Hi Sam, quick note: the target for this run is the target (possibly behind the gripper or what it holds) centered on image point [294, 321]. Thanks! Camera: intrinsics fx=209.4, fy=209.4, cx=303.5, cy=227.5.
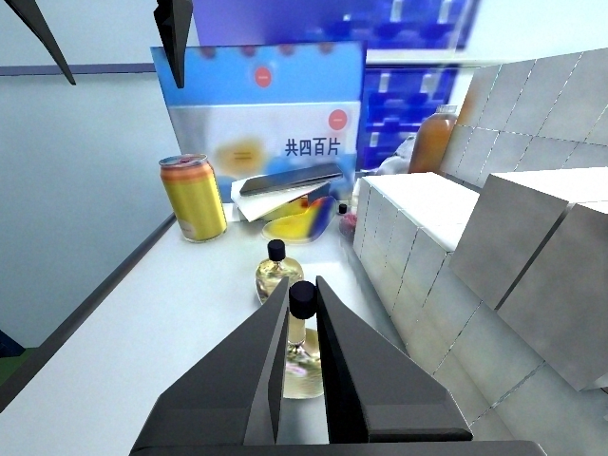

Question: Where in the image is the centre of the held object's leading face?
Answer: [303, 307]
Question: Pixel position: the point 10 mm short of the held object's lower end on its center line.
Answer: [303, 295]
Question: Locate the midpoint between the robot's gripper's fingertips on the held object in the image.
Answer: [302, 284]
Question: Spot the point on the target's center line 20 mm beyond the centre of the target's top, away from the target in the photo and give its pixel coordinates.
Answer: [292, 296]
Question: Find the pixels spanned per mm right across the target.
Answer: 1.8
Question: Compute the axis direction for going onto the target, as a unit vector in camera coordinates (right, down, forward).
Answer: [0.02, 0.85, 0.52]
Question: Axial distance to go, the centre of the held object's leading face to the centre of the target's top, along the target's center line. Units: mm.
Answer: 8.8 mm
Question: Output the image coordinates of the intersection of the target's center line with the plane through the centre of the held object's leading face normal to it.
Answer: [293, 310]
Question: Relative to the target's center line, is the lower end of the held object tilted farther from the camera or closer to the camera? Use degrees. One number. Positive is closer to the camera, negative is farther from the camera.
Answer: -1
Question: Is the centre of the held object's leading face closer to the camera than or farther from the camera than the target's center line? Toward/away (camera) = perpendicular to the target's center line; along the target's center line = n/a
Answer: Farther
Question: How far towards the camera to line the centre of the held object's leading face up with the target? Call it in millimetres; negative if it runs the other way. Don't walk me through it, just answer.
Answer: +1.6
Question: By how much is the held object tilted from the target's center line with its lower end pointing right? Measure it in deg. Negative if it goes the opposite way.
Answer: -1
